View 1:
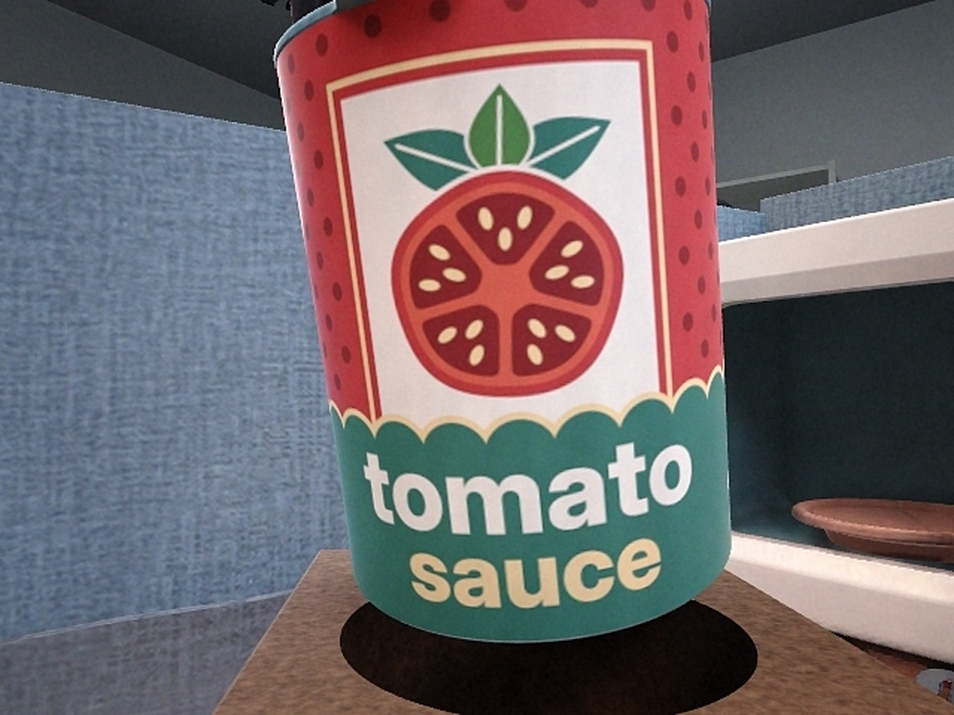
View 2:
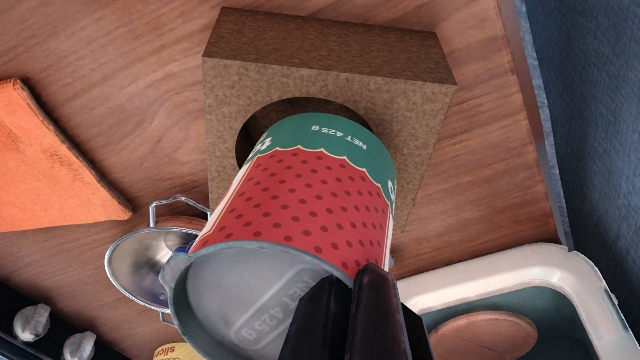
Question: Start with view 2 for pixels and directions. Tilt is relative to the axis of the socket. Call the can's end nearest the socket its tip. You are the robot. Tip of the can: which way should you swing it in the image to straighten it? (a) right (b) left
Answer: b

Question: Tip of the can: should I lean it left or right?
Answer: Left.

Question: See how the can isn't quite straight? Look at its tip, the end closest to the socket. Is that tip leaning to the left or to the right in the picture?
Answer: Right

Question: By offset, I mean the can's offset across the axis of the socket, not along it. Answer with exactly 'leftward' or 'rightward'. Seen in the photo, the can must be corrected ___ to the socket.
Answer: leftward

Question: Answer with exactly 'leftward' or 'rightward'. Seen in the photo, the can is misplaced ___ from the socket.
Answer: rightward

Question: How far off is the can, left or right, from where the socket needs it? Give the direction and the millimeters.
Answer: 7.3 mm right

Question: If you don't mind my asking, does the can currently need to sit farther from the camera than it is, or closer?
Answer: closer

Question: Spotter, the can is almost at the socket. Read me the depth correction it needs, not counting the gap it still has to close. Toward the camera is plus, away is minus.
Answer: +1.1 mm

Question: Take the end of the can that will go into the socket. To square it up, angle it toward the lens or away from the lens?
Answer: Toward the lens

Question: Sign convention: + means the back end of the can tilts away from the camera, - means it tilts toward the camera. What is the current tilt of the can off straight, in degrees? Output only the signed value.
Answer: -8.6
